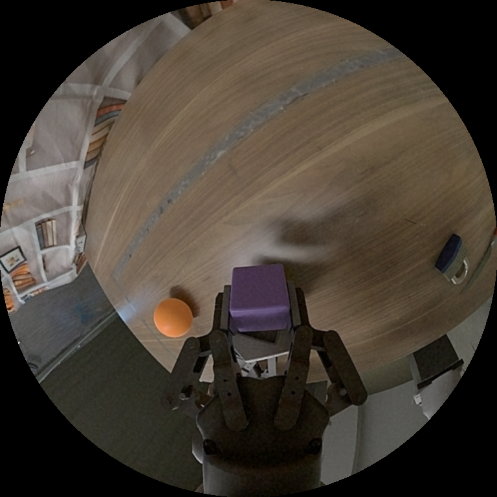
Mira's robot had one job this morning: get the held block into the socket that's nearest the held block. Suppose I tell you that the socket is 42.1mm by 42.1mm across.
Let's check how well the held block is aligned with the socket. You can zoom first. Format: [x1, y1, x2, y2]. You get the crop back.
[210, 260, 320, 370]
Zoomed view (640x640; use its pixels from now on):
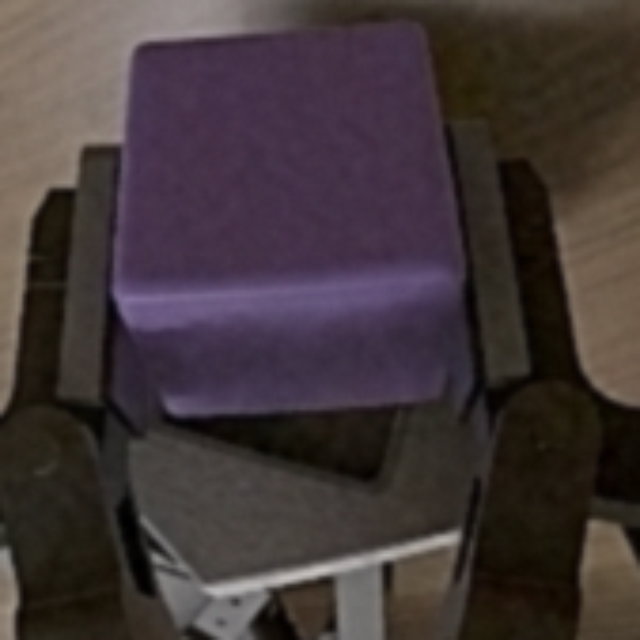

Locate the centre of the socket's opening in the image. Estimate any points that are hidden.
(291, 336)

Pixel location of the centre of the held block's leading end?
(299, 294)

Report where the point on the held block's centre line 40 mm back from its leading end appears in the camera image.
(281, 150)

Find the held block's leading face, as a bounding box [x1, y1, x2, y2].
[167, 179, 443, 419]

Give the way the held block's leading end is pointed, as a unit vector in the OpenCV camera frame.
[0.12, 0.74, 0.66]

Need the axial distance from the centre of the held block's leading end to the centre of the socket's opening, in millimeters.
12.9 mm

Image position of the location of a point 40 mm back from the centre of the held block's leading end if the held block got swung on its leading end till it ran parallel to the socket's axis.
(295, 184)

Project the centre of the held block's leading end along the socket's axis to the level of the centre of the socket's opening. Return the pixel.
(300, 320)

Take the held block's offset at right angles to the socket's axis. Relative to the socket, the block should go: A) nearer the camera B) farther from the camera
A

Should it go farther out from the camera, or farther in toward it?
Farther in toward the camera, 2.8 mm.

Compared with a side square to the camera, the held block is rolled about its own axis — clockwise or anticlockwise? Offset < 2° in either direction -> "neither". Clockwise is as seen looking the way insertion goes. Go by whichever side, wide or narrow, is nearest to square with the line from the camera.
Clockwise

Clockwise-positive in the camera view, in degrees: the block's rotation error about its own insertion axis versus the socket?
-20°

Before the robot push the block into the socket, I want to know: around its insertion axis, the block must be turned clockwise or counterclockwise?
Clockwise

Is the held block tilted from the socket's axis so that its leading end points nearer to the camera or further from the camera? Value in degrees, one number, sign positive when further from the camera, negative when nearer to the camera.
-7

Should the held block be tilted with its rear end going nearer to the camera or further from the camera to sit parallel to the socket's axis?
Nearer

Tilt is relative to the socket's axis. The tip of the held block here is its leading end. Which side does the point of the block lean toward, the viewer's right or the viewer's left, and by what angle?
The viewer's right, 2°

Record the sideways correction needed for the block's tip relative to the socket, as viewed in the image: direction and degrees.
Left, 2°

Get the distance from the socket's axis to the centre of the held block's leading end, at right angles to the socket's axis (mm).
3.2 mm
